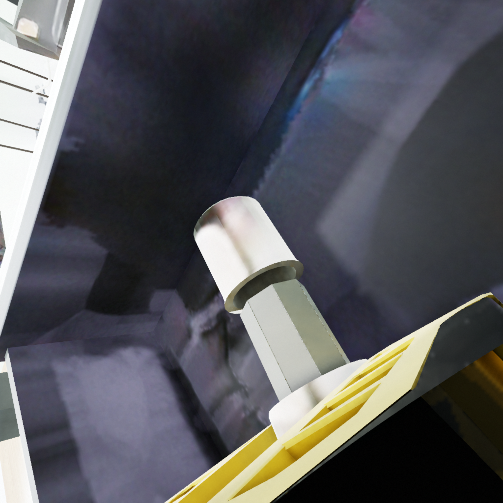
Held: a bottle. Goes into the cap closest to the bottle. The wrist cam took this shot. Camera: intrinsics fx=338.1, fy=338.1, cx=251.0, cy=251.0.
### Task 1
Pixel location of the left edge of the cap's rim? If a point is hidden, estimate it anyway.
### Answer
[234, 306]
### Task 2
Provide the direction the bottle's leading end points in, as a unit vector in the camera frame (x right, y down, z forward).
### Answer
[-0.41, -0.74, 0.53]
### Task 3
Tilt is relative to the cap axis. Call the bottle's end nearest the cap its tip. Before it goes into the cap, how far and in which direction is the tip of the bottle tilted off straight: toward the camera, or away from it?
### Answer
3.1° away from the camera
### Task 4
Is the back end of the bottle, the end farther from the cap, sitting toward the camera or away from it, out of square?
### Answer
Toward the camera
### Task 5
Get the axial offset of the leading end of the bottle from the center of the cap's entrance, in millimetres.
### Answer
5.5
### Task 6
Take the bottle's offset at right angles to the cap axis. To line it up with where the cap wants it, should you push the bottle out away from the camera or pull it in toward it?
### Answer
Push out
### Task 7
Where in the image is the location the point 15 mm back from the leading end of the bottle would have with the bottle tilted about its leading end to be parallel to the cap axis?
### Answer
[304, 355]
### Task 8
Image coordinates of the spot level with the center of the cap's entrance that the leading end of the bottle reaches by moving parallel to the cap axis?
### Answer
[262, 282]
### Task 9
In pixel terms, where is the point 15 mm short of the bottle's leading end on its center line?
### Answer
[302, 355]
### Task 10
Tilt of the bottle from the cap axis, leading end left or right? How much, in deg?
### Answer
1.5 deg right
